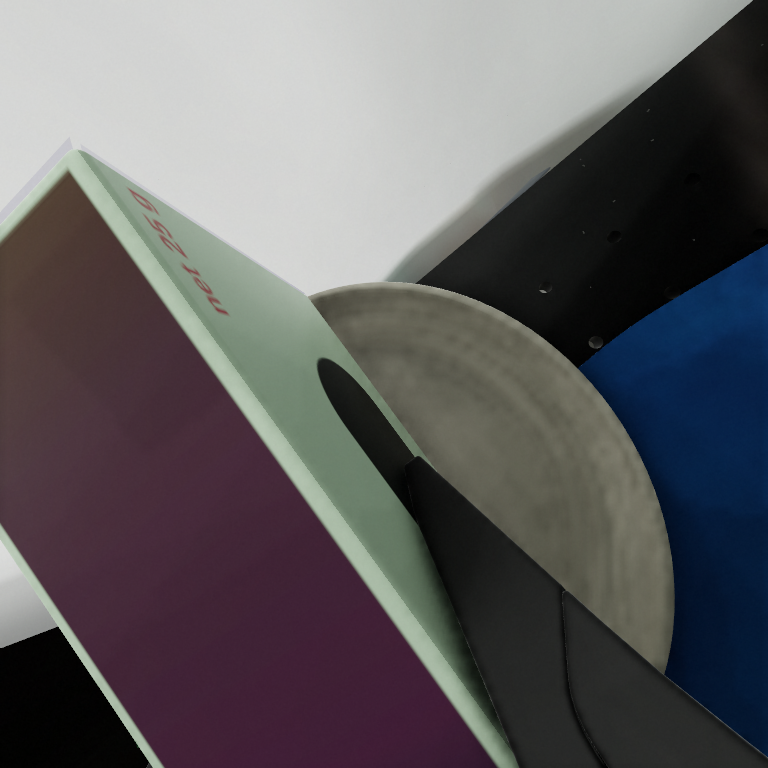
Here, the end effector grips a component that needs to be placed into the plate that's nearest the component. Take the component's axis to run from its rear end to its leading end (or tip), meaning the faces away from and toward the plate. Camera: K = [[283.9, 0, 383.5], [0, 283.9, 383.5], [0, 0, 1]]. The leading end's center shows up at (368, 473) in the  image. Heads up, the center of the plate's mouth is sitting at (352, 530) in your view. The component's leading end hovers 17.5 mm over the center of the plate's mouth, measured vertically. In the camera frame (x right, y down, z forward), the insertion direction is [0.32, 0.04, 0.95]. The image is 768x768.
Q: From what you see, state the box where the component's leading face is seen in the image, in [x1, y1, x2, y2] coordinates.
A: [222, 294, 528, 650]
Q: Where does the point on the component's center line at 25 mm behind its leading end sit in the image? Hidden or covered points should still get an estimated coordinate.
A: (349, 511)
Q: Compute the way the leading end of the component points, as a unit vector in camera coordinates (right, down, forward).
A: [0.12, -0.05, 0.99]
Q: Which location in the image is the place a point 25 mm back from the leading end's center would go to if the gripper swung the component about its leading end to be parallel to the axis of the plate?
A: (329, 499)
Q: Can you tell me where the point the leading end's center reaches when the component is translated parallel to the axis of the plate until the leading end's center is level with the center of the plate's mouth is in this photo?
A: (385, 461)
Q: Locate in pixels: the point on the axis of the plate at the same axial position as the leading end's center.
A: (330, 553)
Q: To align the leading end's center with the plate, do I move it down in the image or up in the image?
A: down
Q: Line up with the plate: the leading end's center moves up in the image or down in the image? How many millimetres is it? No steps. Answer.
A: 27.9 mm down
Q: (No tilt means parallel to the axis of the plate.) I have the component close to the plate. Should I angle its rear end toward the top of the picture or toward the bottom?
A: Top
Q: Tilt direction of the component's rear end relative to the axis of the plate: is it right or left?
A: right
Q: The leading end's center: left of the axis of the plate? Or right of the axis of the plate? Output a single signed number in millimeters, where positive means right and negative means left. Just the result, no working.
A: 13.7
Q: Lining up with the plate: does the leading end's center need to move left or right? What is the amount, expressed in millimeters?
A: 13.7 mm left
